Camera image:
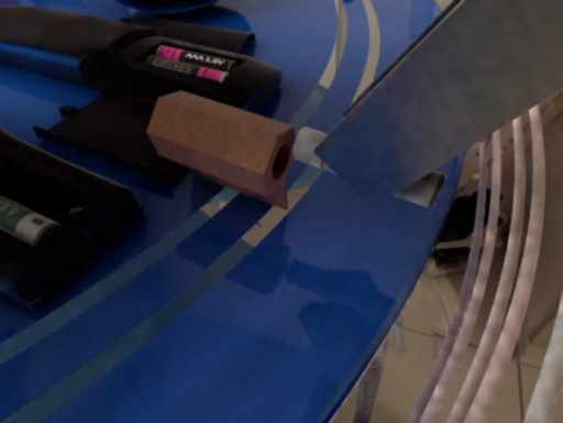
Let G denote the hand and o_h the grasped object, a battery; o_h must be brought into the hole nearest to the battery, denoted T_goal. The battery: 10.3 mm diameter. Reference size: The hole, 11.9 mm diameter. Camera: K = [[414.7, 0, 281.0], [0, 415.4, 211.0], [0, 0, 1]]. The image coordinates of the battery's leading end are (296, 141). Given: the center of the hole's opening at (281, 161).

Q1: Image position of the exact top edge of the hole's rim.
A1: (287, 143)
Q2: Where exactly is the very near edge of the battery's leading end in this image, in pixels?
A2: (291, 139)
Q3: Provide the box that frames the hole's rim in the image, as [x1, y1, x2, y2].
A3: [272, 143, 290, 180]
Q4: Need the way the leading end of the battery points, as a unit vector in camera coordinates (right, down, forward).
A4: [-0.89, -0.36, 0.29]
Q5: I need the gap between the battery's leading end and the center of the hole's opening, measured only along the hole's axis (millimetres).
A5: 2
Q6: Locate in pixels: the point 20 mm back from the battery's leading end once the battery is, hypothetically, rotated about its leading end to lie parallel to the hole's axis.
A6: (357, 161)
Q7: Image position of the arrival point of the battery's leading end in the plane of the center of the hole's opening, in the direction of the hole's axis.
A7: (290, 139)
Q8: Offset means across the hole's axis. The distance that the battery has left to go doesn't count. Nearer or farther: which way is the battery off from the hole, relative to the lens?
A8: Farther
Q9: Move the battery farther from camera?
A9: No
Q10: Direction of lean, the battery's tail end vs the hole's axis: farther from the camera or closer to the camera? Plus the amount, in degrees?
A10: 1 degree farther
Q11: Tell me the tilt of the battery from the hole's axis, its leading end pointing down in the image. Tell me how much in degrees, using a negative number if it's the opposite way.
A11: -1
